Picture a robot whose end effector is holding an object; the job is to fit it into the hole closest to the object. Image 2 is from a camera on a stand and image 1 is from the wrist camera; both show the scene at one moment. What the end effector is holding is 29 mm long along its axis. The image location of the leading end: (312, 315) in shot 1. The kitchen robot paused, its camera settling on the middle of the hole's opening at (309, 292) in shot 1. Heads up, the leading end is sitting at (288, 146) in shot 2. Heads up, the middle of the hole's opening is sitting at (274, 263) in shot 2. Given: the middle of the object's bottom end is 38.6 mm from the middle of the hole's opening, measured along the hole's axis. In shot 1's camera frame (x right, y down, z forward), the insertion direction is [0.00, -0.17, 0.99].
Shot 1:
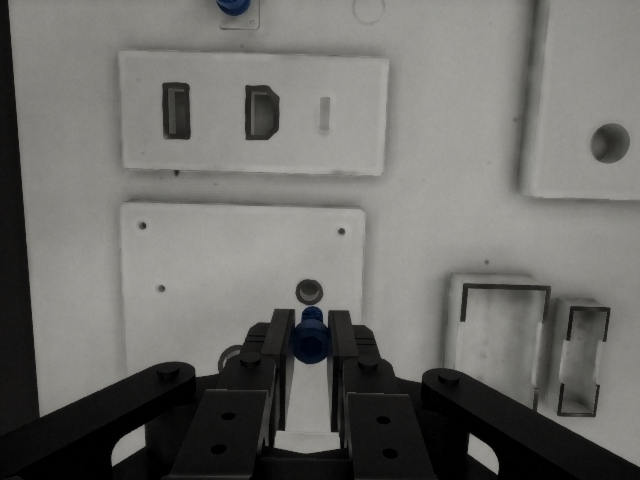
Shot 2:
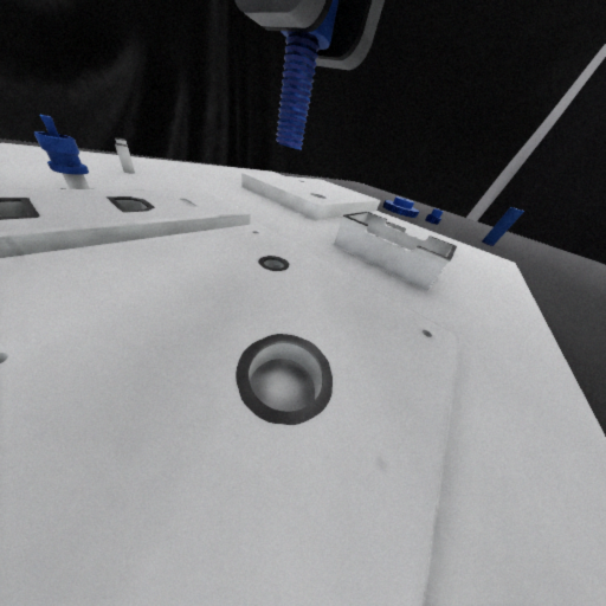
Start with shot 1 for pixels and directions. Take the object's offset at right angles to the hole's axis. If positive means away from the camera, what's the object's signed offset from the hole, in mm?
-2.0 mm

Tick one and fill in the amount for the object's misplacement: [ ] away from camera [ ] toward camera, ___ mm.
Toward camera, 2.0 mm

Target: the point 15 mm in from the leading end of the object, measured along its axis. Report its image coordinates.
(311, 330)

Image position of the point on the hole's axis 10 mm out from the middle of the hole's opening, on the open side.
(308, 298)

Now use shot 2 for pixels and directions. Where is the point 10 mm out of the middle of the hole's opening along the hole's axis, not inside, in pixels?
(277, 240)

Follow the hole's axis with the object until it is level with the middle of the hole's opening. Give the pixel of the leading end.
(274, 259)

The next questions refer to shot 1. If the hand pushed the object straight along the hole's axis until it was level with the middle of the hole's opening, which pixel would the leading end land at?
(313, 288)
